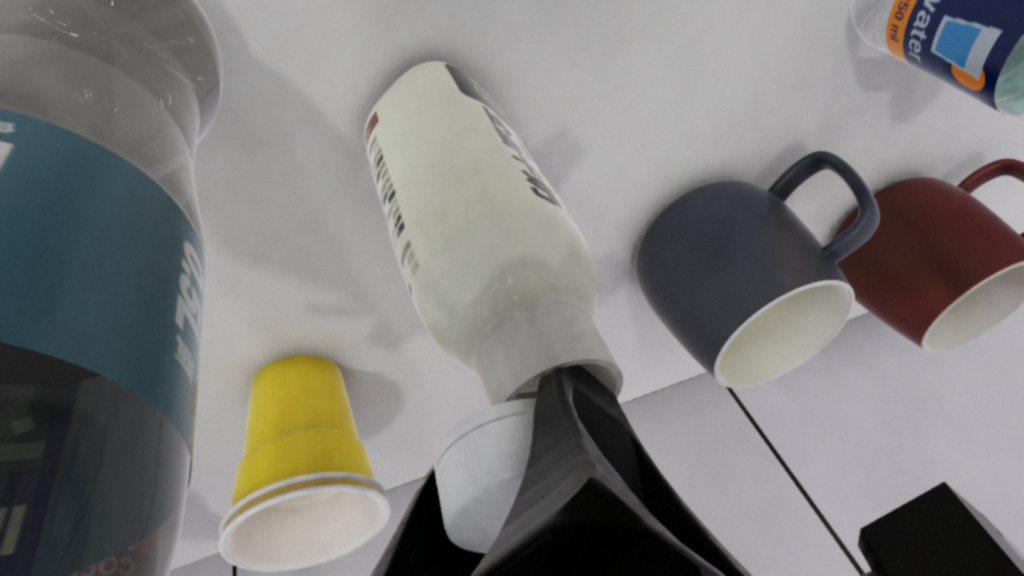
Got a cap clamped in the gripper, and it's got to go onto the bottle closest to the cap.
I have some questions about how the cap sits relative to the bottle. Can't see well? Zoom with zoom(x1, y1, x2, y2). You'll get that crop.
zoom(260, 196, 640, 576)
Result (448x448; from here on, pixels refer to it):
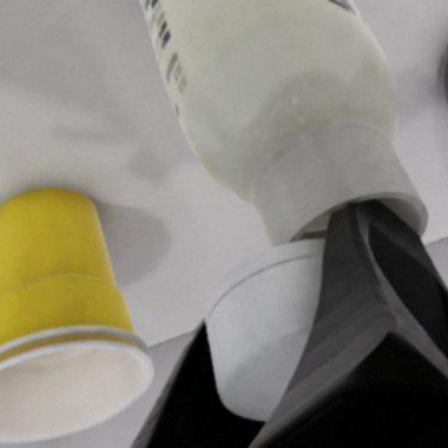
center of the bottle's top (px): [355, 244]
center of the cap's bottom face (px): [296, 298]
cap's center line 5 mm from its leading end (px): [302, 318]
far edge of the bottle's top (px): [366, 280]
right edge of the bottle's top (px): [428, 213]
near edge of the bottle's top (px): [341, 202]
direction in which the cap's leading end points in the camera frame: [-0.23, -0.64, 0.73]
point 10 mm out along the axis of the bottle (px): [374, 285]
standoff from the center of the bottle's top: 3 mm
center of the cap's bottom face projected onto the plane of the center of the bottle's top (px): [292, 286]
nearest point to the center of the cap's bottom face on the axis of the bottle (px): [360, 256]
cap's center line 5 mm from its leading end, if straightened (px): [304, 319]

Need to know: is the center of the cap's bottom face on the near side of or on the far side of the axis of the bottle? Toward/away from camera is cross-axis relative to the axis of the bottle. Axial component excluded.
far side

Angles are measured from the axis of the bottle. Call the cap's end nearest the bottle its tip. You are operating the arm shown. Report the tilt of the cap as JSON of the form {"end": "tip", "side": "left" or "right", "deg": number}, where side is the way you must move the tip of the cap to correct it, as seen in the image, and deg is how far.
{"end": "tip", "side": "left", "deg": 4}

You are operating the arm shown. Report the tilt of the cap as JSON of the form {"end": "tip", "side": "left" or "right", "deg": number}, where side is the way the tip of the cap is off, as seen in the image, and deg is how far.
{"end": "tip", "side": "right", "deg": 4}

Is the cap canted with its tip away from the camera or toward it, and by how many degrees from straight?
Tip away from the camera, 5°
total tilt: 6°
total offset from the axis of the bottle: 17 mm
